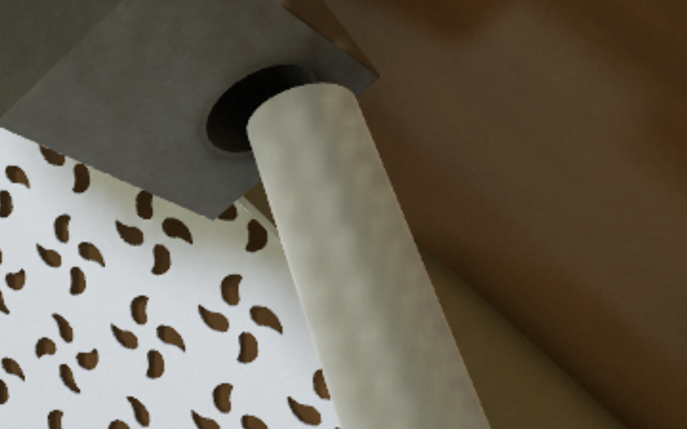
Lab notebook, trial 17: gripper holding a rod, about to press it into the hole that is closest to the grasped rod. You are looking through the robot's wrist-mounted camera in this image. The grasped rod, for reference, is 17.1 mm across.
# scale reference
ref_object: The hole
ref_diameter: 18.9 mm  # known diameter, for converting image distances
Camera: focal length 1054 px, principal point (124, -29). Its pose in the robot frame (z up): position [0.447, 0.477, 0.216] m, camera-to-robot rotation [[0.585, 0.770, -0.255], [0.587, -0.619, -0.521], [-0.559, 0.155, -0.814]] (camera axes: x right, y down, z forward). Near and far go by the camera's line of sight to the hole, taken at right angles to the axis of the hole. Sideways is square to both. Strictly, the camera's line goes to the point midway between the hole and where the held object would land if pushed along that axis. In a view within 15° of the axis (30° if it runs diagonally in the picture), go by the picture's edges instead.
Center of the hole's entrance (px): (262, 109)
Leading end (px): (301, 117)
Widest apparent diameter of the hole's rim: 123 px
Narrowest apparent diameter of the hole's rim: 71 px
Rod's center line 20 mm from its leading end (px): (344, 235)
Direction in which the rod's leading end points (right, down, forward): [-0.18, -0.73, 0.66]
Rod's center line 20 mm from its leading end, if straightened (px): (369, 220)
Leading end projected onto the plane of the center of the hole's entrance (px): (287, 95)

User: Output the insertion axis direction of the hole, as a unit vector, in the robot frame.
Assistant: [-0.86, -0.19, -0.48]

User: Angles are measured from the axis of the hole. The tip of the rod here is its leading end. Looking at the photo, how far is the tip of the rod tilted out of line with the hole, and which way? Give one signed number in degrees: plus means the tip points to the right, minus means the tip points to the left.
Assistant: 12°

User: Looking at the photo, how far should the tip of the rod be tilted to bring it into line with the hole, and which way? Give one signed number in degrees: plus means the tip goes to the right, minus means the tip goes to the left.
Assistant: -12°

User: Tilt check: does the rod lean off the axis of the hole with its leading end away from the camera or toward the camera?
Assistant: Toward

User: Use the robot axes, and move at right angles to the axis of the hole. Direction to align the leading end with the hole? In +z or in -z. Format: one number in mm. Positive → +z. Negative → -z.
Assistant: 2

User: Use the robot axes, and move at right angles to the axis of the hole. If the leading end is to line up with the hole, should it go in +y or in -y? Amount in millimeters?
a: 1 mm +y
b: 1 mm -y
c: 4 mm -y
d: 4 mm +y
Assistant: c

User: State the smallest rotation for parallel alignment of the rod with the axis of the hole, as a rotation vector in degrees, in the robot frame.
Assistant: [-6, 4, 9]
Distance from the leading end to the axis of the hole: 4 mm
